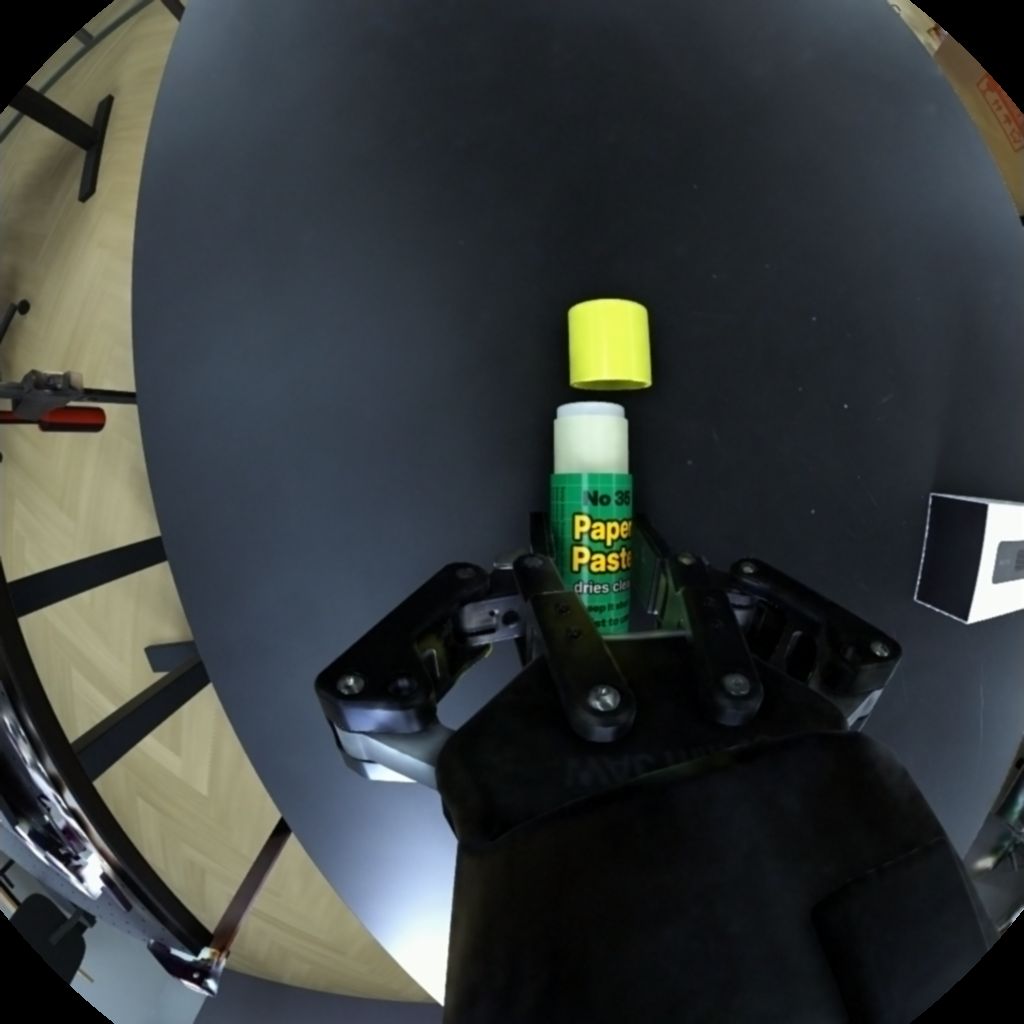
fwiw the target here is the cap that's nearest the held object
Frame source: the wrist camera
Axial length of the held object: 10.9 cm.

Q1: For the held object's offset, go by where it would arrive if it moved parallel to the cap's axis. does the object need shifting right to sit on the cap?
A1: yes
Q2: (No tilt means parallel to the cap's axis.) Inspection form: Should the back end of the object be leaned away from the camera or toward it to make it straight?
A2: The back end should be leaned 5° away from the camera.
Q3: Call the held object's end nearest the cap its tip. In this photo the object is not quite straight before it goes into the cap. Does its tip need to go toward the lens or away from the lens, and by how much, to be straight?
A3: Toward the lens, 5°
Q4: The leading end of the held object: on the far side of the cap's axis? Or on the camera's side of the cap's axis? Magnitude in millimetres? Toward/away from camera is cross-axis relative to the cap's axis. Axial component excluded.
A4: Unclear from this view: probably between 9.0 mm to the camera's side and 3.0 mm to the far side. I'd look again from closer, or from another side.
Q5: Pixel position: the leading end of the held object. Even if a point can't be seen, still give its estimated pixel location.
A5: x=590, y=407
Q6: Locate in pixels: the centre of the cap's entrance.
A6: x=610, y=385
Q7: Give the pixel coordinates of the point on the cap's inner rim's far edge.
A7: x=610, y=389
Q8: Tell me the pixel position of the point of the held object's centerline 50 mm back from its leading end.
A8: x=591, y=544
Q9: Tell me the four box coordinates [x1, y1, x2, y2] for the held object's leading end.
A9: [557, 401, 624, 413]
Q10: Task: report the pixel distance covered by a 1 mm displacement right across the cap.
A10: 2.7
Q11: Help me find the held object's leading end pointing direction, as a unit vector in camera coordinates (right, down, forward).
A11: [0.00, -1.00, -0.05]
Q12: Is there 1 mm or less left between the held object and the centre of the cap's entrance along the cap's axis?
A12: No
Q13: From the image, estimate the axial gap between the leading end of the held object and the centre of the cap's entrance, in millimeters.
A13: 8.7 mm
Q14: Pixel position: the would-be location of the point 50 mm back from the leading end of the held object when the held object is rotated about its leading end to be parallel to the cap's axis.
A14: x=591, y=541
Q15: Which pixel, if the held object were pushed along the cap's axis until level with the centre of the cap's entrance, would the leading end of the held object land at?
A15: x=590, y=384
